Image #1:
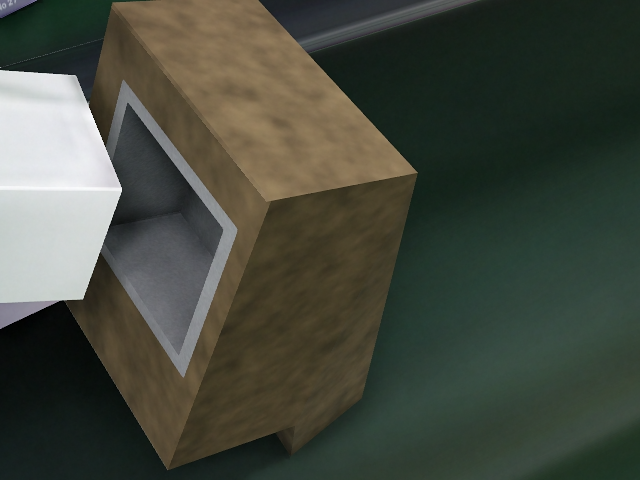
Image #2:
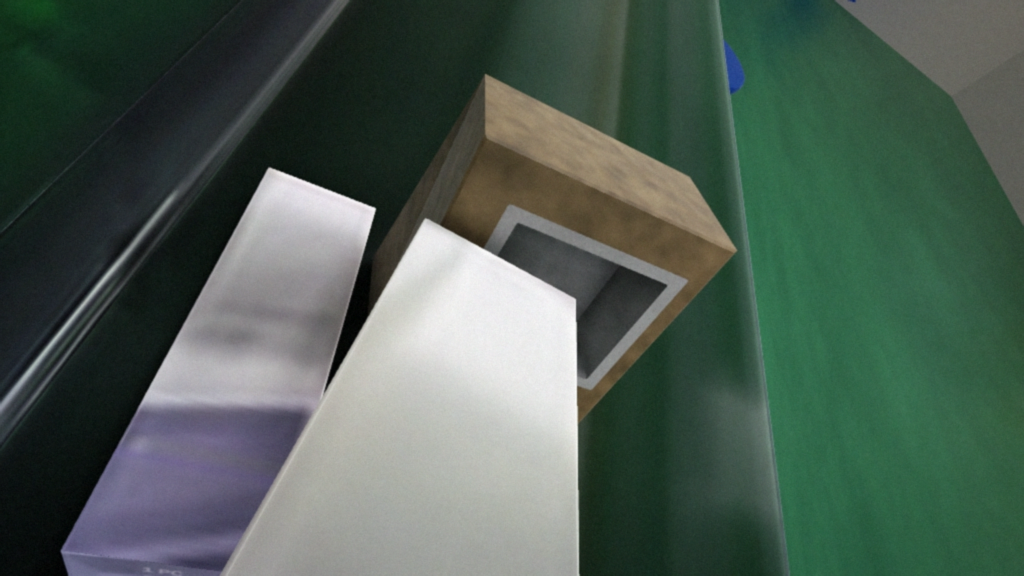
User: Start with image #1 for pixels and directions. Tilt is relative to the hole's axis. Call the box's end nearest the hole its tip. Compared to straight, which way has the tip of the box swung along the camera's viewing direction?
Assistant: Toward the camera

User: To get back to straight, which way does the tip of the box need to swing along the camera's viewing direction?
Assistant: Away from the camera

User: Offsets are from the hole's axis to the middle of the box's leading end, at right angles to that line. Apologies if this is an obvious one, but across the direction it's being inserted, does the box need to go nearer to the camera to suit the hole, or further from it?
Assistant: nearer

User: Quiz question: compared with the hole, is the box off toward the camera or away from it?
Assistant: Away from it

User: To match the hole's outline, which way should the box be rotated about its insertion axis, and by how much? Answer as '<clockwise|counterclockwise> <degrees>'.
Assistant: counterclockwise 2

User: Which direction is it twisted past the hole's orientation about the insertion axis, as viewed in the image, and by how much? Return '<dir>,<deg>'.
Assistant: clockwise,2

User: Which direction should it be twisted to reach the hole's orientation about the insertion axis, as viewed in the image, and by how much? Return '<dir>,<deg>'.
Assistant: counterclockwise,2

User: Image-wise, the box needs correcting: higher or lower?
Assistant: Lower

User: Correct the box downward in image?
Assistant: Yes

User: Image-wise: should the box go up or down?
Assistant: Down

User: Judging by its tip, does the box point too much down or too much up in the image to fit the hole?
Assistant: down

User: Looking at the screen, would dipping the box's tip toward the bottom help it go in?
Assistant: No
